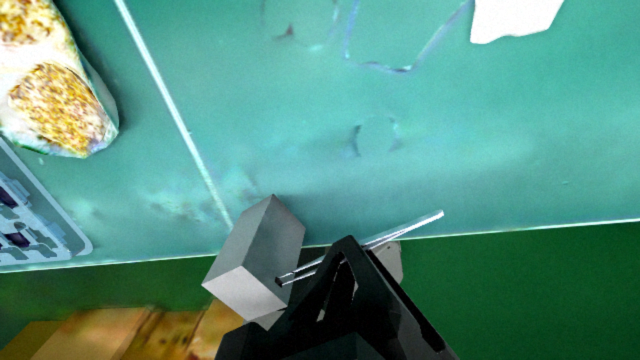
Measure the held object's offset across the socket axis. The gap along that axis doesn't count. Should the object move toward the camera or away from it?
away

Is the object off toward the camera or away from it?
toward

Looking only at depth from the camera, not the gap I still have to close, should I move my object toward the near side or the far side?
Toward the far side.
